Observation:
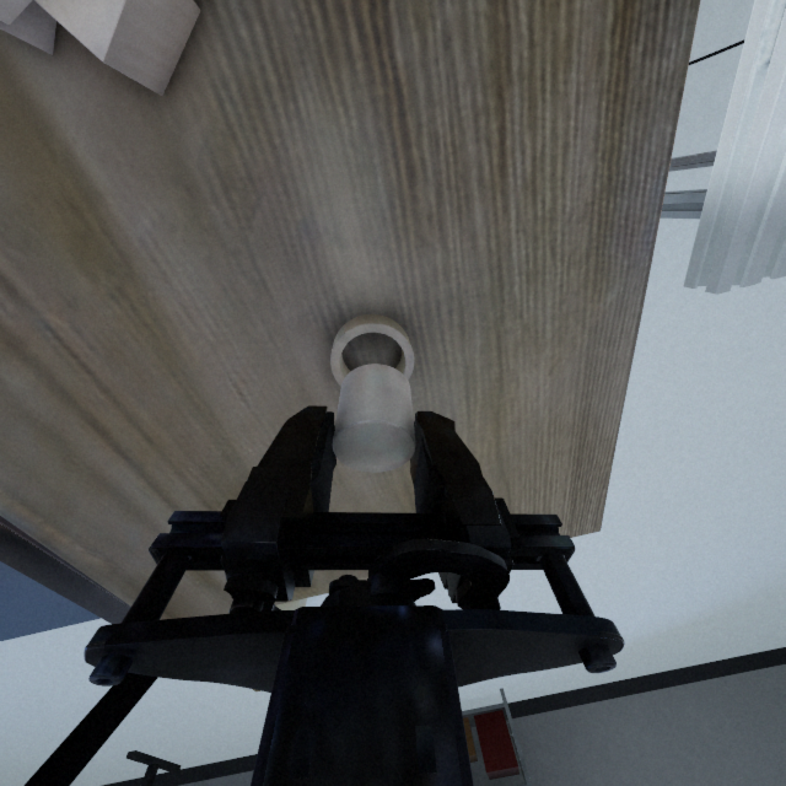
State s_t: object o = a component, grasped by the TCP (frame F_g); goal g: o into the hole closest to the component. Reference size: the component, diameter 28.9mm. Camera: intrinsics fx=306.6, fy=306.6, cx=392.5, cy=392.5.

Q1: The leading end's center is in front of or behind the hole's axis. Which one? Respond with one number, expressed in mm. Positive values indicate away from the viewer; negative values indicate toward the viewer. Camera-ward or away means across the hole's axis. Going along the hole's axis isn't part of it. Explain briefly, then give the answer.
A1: Leading end at (375, 391), hole at (373, 364)
Gap along the axis ≈ 25.3 mm
Pushed straight in, it lands at (373, 365)
Its miss has a component of 0.9 px away from the viewer
Scale that way ≈ 1.86 px/mm
Offset = 0.9 / 1.86 = 0.5 mm
So: 0.5
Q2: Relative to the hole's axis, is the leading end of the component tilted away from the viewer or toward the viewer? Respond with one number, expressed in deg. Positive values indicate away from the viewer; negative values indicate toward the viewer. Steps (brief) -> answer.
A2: Leading end at (375, 391)
30 mm back along its center line: (374, 449)
If it were straight, that would be at (379, 436)
The difference has a component of 13.2 px away from the viewer
At about 2.29 px/mm, that's 13.2 / 2.29 = 5.8 mm
Its back end leans asin(5.8 / 30) = 11° that way, so its leading end points toward the viewer
So: -11
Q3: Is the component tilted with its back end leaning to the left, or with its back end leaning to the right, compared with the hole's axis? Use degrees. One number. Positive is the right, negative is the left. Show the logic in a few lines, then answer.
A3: Leading end at (375, 391)
30 mm back along its center line: (374, 449)
If it were straight, that would be at (379, 436)
The difference has a component of 6.4 px to the left
At about 2.95 px/mm, that's 6.4 / 2.95 = 2.2 mm
Its back end leans asin(2.2 / 30) = 4° that way, so its leading end points to the right
So: -4
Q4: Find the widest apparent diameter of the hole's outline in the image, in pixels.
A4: 66 px
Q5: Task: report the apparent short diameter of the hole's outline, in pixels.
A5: 59 px
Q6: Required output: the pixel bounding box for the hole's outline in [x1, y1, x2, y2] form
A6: [339, 332, 405, 392]
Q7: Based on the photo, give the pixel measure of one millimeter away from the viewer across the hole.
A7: 1.9
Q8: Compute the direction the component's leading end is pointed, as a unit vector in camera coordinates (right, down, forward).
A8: [-0.02, -0.67, 0.74]
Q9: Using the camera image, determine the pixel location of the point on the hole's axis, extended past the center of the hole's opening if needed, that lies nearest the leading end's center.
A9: (374, 390)
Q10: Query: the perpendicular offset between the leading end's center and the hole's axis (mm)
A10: 0.6 mm
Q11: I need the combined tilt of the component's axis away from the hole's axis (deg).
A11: 12°
